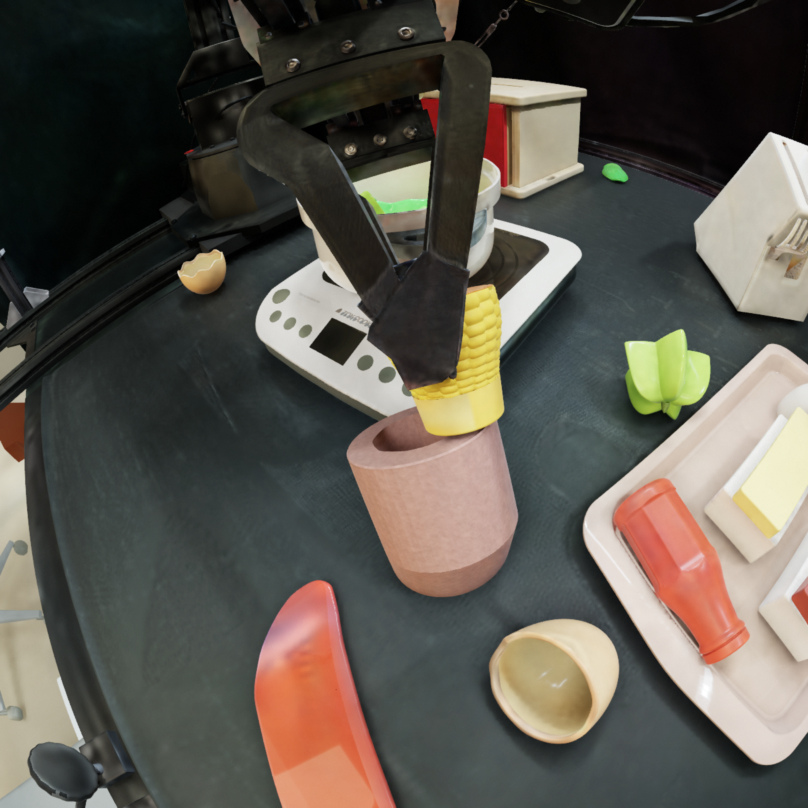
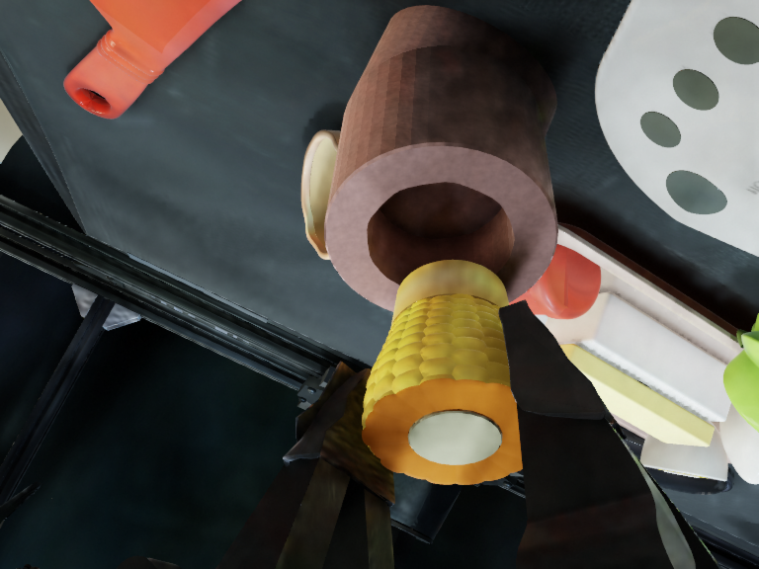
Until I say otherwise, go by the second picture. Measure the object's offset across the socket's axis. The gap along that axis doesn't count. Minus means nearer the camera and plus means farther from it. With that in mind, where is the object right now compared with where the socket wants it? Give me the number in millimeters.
+17 mm

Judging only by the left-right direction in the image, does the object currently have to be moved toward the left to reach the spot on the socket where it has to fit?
Yes

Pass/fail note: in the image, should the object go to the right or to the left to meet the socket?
To the left
